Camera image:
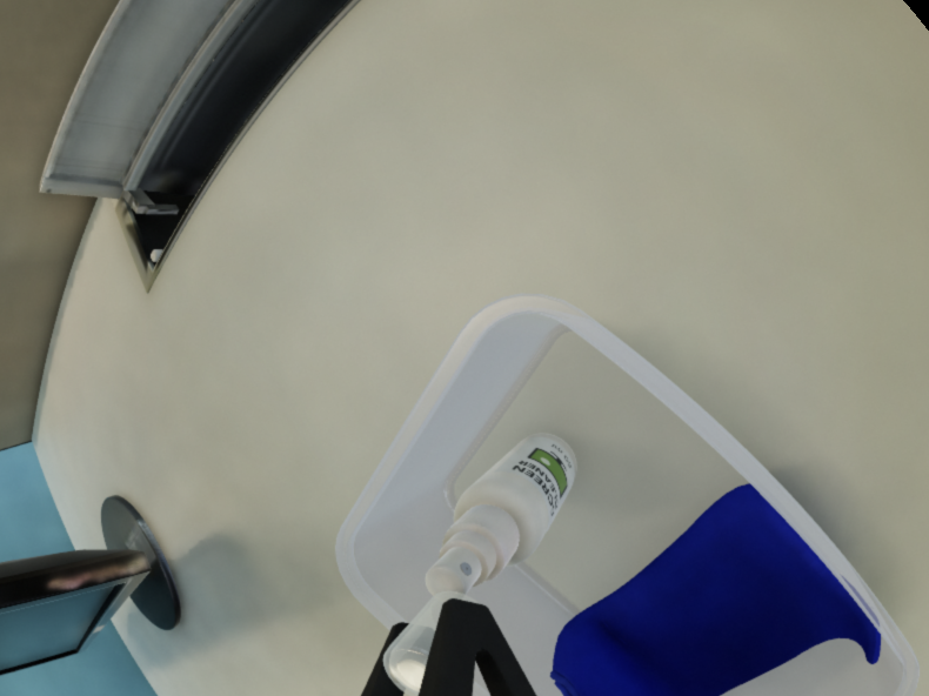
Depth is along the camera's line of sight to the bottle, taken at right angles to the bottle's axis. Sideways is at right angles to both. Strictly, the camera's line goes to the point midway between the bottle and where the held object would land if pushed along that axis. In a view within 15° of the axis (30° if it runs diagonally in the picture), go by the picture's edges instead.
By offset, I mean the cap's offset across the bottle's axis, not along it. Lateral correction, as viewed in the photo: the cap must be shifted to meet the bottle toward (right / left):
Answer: Left
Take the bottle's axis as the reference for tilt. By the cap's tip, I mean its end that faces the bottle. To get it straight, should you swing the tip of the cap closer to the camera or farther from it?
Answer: farther
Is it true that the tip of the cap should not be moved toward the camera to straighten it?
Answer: Yes
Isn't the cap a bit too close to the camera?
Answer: No
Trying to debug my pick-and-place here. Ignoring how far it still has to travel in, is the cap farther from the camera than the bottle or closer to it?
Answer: Farther
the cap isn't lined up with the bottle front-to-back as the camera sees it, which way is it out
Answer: back, away from the camera
